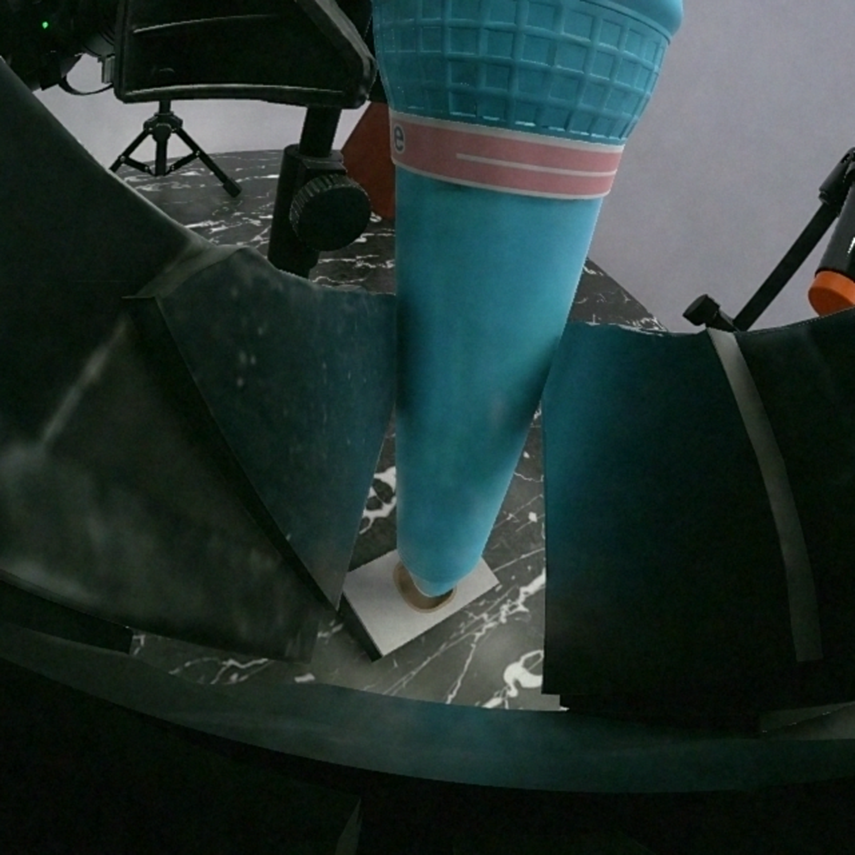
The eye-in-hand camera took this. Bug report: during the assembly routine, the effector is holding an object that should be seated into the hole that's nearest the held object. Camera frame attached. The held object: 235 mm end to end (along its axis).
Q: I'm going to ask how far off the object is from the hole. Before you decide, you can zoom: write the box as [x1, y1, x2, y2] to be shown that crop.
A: [350, 470, 540, 660]
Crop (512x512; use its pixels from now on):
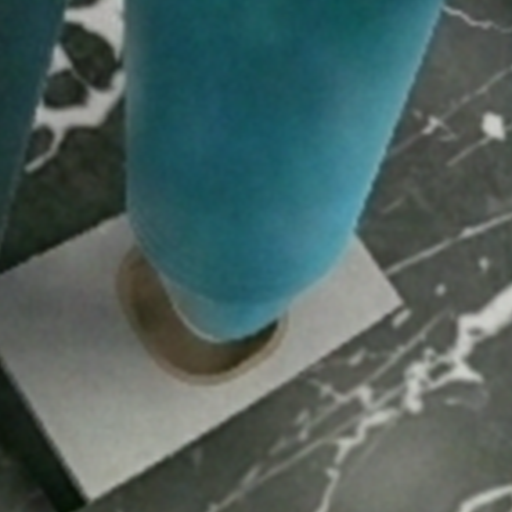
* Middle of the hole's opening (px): [204, 299]
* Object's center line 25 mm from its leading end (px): [235, 235]
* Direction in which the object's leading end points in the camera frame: [-0.06, 0.67, 0.74]
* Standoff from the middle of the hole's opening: 10.0 mm
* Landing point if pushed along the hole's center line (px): [203, 315]
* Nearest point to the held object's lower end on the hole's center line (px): [223, 281]

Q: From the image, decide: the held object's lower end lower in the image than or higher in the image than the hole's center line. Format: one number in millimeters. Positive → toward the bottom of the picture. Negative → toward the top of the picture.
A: 2.9

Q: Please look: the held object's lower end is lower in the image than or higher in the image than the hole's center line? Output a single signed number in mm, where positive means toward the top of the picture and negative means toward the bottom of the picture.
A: -2.9

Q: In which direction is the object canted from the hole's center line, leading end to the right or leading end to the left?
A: Right

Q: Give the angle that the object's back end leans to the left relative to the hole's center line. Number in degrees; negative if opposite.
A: 15
